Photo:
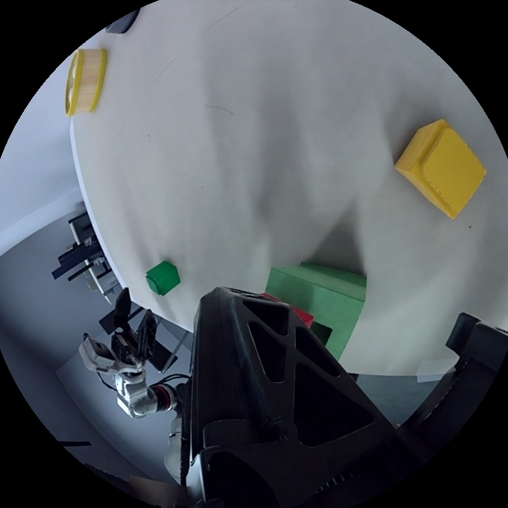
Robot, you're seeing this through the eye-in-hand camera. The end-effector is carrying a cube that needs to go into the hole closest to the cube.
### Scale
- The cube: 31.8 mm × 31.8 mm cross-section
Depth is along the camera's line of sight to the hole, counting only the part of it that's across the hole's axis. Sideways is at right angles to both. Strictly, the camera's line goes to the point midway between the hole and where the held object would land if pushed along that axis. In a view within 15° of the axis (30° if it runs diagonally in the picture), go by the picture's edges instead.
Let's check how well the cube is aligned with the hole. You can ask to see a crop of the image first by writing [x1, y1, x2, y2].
[230, 220, 440, 430]
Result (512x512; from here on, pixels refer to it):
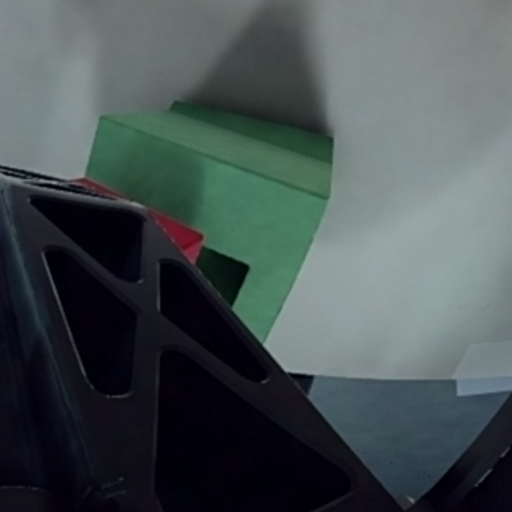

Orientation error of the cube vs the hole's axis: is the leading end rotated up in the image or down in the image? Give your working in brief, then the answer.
Leading end at [118, 267]
10 mm back along its center line: [92, 279]
If it were straight, that would be at [95, 282]
The difference has a component of 4.3 px up in the image
At about 4.79 px/mm, that's 4.3 / 4.79 = 0.9 mm
Its rear end leans asin(0.9 / 10) = 5° that way, so its leading end points down in the image
So: Down

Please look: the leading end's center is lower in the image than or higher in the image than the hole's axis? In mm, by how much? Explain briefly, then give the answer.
Leading end at [118, 267], hole at [155, 299]
Gap along the axis ≈ 6.9 mm
Pushed straight in, it lands at [131, 258]
Its miss has a component of 46.4 px up in the image
Scale that way ≈ 4.16 px/mm
Offset = 46.4 / 4.16 = 11.2 mm
So: Higher, 11.2 mm
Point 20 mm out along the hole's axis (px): [114, 335]
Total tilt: 5 degrees
